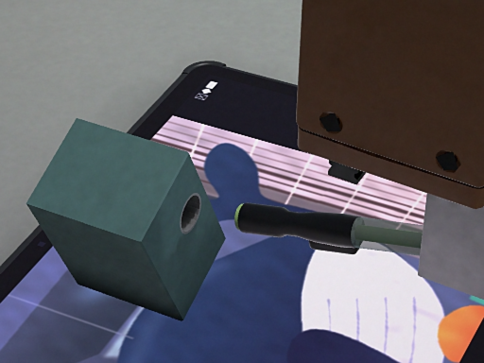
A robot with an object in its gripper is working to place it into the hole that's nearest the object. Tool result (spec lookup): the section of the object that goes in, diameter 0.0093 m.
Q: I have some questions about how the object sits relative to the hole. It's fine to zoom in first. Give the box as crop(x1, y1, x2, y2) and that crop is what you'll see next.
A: crop(140, 130, 340, 330)
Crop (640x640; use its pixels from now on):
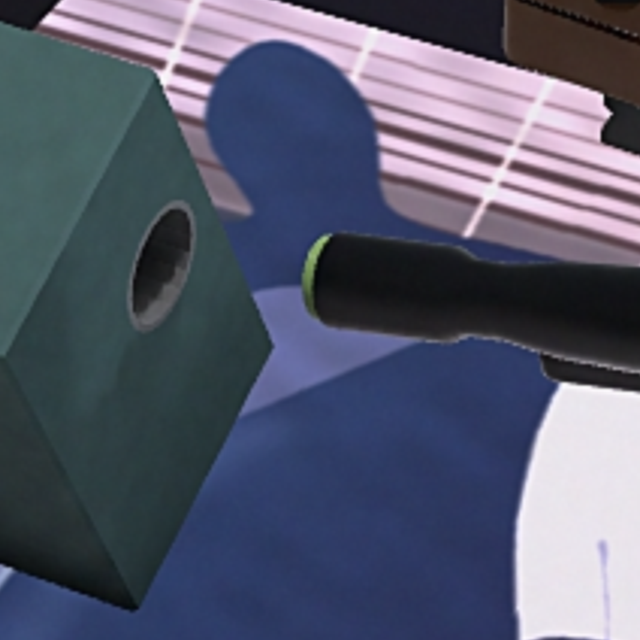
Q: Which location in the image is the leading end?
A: (324, 278)
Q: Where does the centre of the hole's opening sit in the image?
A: (162, 266)
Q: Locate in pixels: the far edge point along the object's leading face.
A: (348, 284)
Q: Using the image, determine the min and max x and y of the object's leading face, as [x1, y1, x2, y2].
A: [299, 230, 349, 326]
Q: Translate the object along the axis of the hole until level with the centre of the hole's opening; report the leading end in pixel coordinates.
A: (193, 236)
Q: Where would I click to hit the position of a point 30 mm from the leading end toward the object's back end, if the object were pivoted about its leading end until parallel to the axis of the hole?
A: (604, 368)
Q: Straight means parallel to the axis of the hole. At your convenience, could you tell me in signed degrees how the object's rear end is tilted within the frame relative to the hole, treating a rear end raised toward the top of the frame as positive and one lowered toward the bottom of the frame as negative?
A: +8.9°
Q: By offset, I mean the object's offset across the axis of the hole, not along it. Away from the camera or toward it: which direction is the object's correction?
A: Toward the camera.
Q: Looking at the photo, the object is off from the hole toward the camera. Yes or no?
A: No
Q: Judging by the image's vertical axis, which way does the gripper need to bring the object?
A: Down
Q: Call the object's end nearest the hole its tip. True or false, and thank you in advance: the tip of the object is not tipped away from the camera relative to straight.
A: False
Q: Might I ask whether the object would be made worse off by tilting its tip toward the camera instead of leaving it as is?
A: No
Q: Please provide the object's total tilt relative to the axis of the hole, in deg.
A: 12.6 deg
